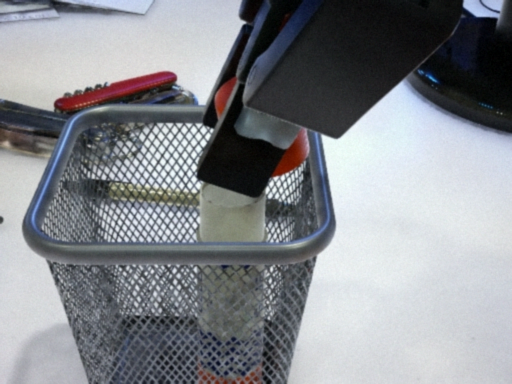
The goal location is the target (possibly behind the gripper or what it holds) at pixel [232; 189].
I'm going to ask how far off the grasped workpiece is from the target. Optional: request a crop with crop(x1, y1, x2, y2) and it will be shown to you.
crop(110, 80, 370, 340)
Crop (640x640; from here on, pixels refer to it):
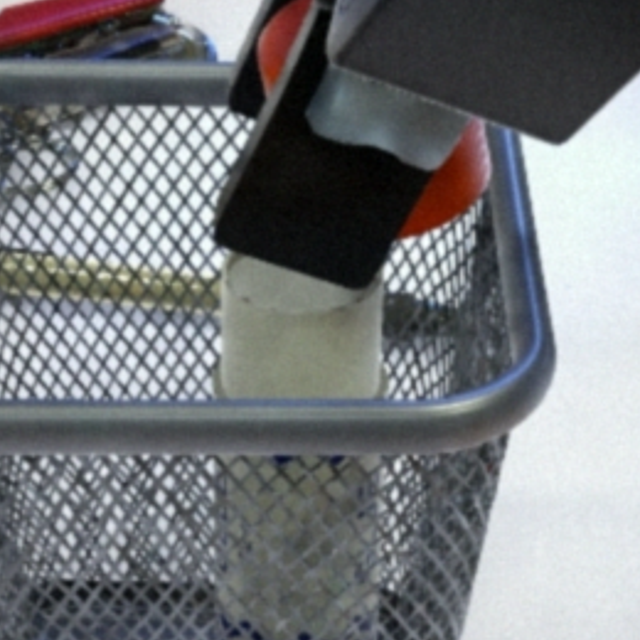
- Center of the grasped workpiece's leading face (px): (390, 181)
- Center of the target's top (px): (302, 268)
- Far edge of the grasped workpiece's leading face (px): (387, 124)

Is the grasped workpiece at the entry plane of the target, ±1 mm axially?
No
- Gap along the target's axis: 20.9 mm
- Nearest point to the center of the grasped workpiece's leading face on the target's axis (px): (303, 141)
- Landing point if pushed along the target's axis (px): (385, 311)

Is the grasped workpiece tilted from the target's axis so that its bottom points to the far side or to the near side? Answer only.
Far side

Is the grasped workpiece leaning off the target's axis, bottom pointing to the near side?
No

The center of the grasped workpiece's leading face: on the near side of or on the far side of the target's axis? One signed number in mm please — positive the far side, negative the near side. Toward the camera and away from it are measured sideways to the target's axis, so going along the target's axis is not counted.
-10.6

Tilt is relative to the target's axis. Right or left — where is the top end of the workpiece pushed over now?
It is pushed over to the left.

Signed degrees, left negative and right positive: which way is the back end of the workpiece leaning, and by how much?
-11°
